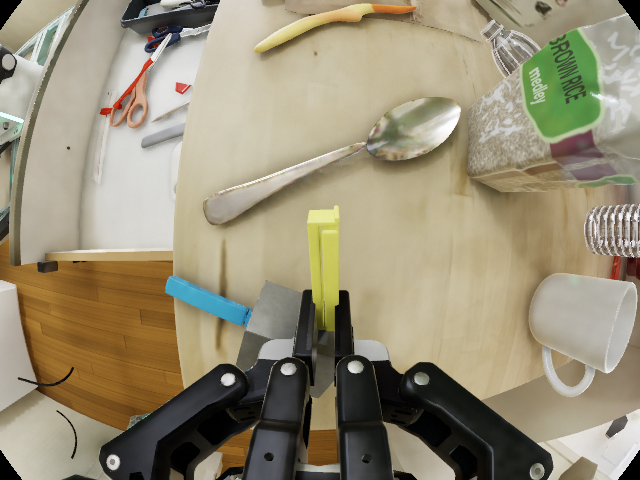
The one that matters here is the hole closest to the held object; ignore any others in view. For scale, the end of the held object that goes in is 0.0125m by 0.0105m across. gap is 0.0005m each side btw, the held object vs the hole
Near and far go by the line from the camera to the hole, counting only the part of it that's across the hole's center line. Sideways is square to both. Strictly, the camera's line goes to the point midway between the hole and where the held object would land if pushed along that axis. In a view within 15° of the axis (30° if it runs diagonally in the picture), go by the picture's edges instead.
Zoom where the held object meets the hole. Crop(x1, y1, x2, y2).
crop(280, 250, 410, 380)
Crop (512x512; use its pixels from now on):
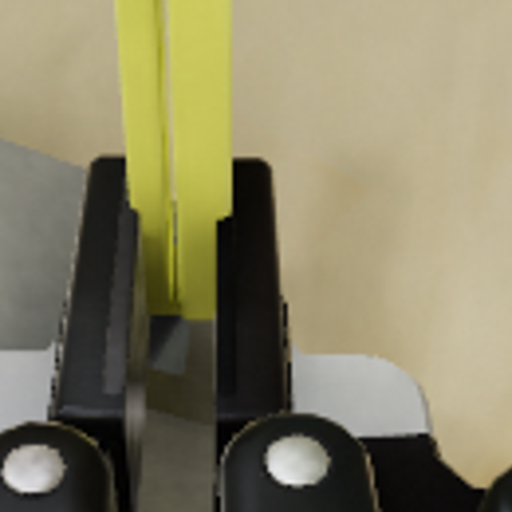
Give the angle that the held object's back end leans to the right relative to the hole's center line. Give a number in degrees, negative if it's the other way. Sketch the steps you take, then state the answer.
Leading end at (184, 290)
30 mm back along its center line: (178, 87)
If it were straight, that would be at (293, 101)
The difference has a component of 106.8 px to the left
At about 9.95 px/mm, that's 106.8 / 9.95 = 10.7 mm
Its back end leans asin(10.7 / 30) = 21° that way, so its leading end points to the right
Answer: -21
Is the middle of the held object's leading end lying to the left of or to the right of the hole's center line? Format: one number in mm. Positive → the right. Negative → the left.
2.1
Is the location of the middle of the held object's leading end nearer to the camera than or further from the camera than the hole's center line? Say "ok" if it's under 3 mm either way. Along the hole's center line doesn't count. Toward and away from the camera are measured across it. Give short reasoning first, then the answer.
Leading end at (184, 290), hole at (145, 323)
Gap along the axis ≈ 9.2 mm
Pushed straight in, it lands at (157, 336)
Its miss has a component of 5.9 px nearer to the camera
Scale that way ≈ 5.74 px/mm
Offset = 5.9 / 5.74 = 1.0 mm
Answer: ok
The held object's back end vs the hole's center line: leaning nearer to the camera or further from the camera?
Nearer
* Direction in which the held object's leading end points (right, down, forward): [0.04, 0.87, 0.50]
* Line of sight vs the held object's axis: 42°
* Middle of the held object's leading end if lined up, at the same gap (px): (172, 276)
